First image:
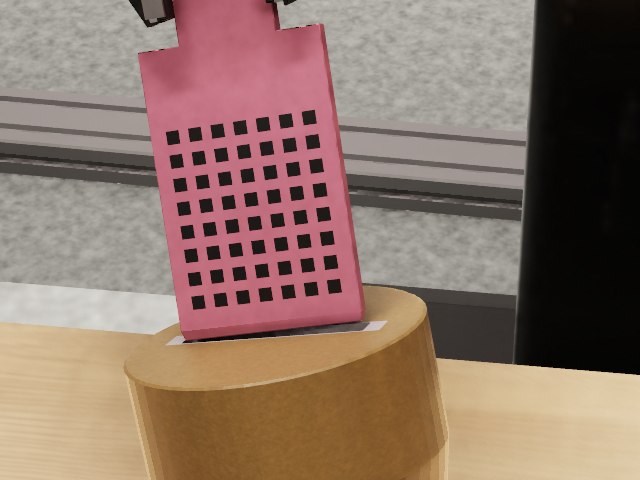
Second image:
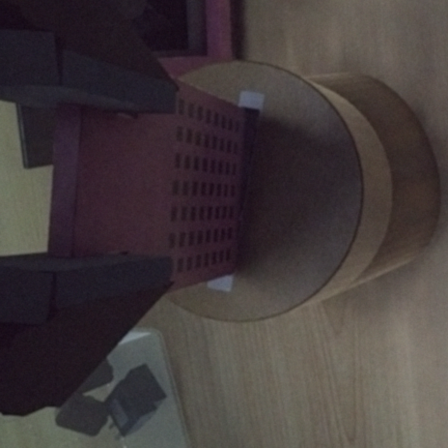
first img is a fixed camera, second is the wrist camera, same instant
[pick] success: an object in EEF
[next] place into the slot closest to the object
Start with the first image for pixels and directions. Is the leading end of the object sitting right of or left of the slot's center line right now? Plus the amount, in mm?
0.0 mm

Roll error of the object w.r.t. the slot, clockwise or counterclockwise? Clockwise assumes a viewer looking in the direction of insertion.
counterclockwise

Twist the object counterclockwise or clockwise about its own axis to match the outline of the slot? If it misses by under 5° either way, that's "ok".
clockwise

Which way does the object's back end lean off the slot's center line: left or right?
right

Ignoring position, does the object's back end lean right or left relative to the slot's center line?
right

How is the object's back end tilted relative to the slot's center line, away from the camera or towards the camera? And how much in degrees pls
away, 9°
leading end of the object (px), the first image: [273, 330]
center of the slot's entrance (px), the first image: [274, 333]
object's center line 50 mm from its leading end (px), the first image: [248, 161]
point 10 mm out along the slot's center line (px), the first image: [267, 300]
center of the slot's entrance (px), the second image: [235, 191]
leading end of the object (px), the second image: [235, 190]
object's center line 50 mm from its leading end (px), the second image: [180, 187]
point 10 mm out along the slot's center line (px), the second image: [221, 190]
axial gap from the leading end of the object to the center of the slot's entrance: 0.8 mm
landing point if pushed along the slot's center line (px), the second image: [236, 191]
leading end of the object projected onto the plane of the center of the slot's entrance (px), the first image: [274, 333]
